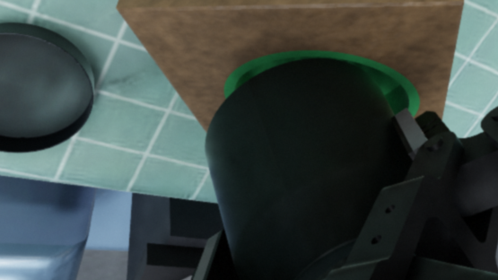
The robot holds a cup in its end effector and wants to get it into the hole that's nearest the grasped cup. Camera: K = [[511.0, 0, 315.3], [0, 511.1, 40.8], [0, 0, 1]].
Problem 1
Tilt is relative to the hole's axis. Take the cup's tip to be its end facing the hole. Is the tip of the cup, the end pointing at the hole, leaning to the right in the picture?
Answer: No

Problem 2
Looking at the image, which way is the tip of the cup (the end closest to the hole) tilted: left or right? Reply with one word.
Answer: left

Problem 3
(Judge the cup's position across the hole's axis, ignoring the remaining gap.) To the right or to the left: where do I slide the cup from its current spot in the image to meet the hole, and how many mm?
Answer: To the right, 7.8 mm

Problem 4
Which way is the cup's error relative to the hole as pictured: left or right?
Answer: Left

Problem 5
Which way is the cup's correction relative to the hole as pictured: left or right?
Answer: Right

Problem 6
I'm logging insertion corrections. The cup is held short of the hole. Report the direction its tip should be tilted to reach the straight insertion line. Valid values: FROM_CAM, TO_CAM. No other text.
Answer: TO_CAM

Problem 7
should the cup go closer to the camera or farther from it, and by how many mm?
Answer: farther from the camera, 9.4 mm

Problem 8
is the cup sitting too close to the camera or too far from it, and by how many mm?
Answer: too close to the camera, 9.4 mm
